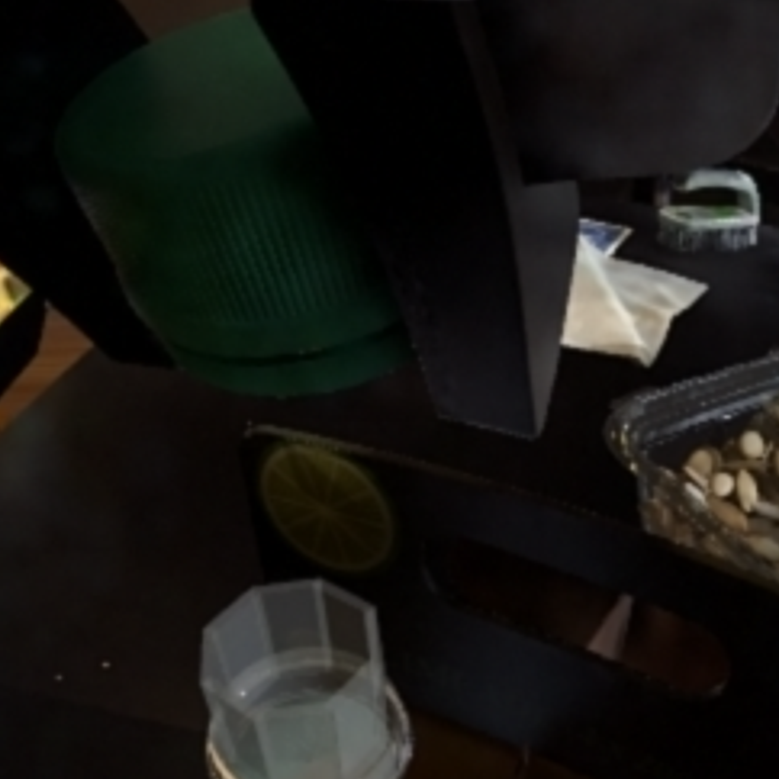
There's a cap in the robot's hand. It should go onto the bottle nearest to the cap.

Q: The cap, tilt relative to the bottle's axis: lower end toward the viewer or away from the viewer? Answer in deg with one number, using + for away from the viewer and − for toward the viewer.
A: 16
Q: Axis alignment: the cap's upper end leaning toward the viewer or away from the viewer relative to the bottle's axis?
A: Toward
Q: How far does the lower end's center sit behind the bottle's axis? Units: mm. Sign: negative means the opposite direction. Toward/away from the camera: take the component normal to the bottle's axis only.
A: 1
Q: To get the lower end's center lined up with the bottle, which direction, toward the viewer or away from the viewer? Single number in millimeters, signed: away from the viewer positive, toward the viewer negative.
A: -1
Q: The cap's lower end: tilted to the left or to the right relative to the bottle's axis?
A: Right
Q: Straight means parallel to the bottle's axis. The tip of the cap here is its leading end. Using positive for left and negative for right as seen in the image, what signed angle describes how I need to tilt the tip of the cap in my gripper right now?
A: 6°
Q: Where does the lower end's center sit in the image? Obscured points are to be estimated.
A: (309, 281)
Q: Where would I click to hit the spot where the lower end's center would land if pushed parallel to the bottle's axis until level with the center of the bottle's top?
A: (361, 625)
